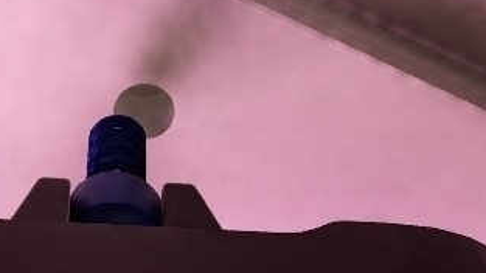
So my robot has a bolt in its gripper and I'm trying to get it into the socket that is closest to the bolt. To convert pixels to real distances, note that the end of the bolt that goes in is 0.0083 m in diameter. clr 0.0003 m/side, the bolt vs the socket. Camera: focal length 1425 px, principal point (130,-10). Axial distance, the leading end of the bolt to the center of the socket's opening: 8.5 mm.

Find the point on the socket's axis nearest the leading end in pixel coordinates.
(144,138)
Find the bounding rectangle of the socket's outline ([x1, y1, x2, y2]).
[114, 84, 174, 138]
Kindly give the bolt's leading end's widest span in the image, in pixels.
58
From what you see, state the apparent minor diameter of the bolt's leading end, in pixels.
51
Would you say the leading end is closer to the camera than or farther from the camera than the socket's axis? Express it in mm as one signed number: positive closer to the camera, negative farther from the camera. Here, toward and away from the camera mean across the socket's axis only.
0
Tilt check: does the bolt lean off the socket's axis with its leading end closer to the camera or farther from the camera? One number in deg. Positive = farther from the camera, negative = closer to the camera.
0
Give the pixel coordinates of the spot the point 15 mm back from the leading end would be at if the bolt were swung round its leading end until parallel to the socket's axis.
(115,190)
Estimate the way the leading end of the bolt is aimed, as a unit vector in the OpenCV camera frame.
[0.02, -0.38, 0.93]
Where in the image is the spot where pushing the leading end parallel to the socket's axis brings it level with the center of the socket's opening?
(118,111)
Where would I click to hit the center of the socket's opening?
(144,111)
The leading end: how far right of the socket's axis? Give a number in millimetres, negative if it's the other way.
-4
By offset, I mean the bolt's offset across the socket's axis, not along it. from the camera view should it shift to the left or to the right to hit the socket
to the right
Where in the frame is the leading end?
(117,138)
